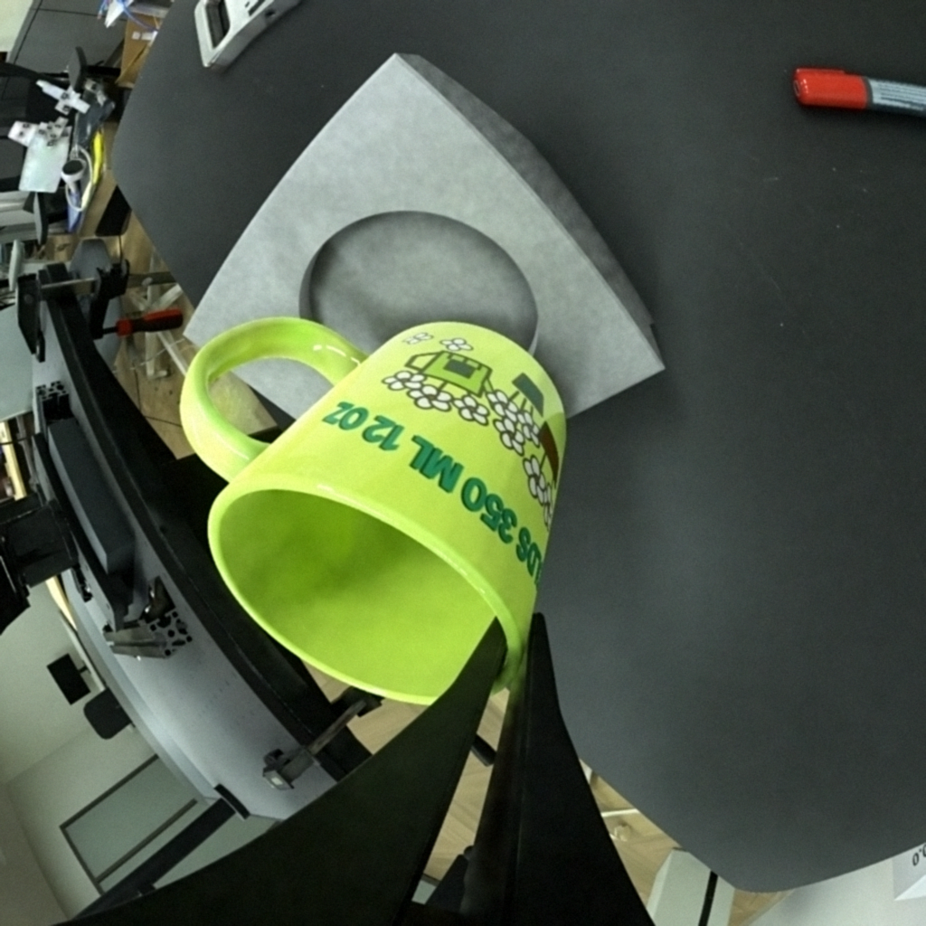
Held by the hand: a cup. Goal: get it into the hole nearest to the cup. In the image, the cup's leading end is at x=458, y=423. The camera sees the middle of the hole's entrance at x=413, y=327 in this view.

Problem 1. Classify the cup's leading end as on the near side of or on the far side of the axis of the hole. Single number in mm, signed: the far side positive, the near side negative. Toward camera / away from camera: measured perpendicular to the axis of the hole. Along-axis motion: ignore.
30.7
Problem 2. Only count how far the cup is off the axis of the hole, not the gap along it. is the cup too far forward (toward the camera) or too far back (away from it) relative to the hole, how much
too far back, 30.7 mm
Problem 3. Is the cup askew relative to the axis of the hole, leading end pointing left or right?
Right
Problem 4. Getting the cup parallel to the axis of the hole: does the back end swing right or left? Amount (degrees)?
Right, 12 degrees
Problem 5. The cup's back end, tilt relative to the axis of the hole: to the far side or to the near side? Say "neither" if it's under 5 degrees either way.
Near side
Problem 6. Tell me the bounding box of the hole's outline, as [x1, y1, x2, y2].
[298, 210, 537, 416]
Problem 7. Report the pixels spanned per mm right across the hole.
2.7
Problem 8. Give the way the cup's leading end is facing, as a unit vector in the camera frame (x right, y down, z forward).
[0.28, -0.57, 0.78]
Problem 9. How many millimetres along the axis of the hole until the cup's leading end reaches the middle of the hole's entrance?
11.2 mm
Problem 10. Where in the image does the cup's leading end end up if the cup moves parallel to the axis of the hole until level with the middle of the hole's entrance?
x=462, y=404
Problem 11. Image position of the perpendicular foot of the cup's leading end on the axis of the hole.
x=407, y=344
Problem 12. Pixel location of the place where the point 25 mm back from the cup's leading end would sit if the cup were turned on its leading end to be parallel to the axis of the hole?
x=450, y=471
